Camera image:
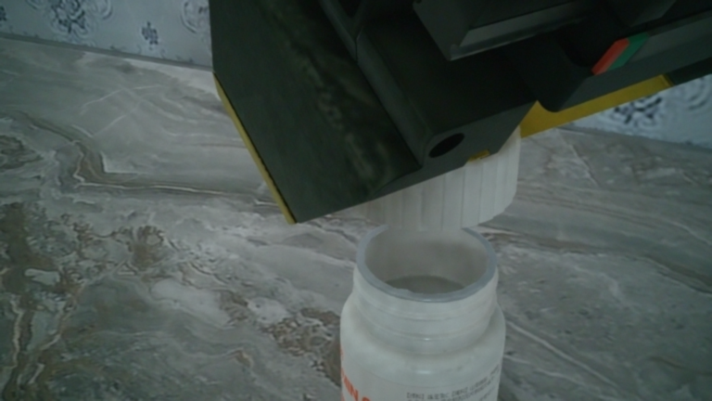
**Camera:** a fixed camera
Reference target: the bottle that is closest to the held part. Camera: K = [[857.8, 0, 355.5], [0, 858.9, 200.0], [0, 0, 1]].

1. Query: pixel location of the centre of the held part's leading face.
[426, 181]

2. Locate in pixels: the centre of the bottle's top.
[426, 255]

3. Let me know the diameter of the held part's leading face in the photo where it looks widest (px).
178 px

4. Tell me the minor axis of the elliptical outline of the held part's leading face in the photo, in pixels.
92 px

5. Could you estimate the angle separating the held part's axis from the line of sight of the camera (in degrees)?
59 deg

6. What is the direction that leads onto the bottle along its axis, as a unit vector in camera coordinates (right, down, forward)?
[0.00, 0.85, 0.53]

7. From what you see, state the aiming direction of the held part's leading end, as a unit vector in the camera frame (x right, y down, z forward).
[0.01, 0.84, 0.54]

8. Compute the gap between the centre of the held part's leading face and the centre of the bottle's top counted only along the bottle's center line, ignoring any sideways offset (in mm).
23.3 mm

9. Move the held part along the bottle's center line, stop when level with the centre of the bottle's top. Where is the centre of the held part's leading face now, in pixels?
[422, 262]

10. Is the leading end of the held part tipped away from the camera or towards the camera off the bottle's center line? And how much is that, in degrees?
away, 1 deg

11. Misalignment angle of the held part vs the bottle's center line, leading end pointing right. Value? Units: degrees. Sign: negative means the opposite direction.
0

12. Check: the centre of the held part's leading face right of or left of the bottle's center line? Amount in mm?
left, 0.9 mm

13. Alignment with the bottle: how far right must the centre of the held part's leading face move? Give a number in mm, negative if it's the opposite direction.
0.9

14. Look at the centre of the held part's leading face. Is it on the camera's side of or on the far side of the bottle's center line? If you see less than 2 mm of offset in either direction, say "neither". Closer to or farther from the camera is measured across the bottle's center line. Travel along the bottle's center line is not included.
camera's side

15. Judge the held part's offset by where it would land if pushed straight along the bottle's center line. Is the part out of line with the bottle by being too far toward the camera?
Yes
